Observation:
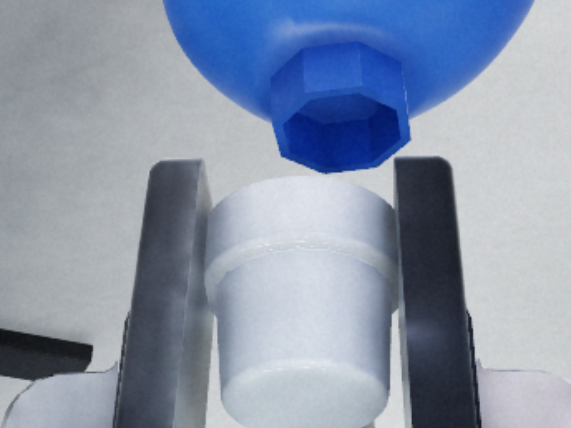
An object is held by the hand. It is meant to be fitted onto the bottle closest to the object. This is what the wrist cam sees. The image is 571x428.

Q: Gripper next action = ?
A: Shift the object 5.8 mm right and 5.8 mm away from the camera. Then guide it straight on.
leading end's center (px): (302, 232)
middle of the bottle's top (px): (341, 132)
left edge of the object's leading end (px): (203, 236)
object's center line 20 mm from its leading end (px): (305, 376)
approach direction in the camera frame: [-0.02, -0.79, 0.61]
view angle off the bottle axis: 52°
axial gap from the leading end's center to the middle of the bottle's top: 20.1 mm
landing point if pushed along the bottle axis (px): (298, 108)
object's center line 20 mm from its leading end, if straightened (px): (308, 377)
